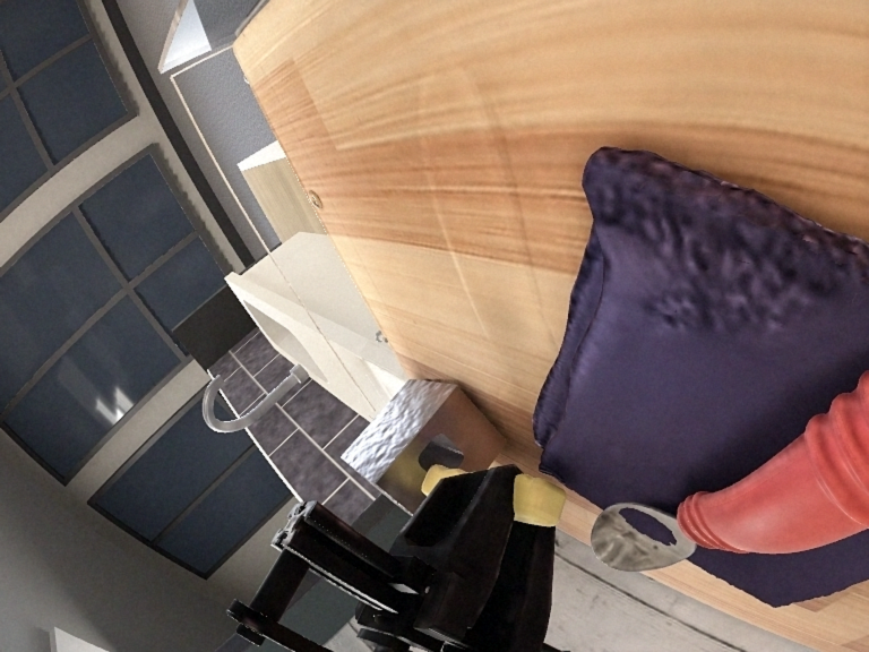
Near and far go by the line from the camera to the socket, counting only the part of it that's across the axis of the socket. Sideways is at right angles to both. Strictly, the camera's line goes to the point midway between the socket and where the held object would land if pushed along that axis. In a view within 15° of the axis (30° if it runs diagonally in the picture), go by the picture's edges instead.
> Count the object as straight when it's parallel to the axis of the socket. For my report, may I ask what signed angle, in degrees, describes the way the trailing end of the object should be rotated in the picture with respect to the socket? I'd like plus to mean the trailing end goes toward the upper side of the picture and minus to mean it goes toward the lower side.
-9°
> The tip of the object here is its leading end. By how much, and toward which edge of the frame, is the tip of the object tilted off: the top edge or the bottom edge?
9° toward the bottom edge
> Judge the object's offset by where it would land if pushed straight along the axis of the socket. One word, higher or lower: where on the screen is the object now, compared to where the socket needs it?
lower
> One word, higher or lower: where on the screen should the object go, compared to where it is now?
higher
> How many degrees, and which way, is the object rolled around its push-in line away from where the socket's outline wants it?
15° counterclockwise.
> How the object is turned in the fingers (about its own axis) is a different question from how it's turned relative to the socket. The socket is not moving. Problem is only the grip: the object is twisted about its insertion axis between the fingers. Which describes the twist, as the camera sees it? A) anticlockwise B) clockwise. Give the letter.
A
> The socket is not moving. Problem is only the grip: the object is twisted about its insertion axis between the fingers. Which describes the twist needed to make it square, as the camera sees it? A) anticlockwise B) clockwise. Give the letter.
B
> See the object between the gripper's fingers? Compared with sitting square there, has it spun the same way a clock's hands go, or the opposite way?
It has spun the opposite way to a clock's hands, by 14°.
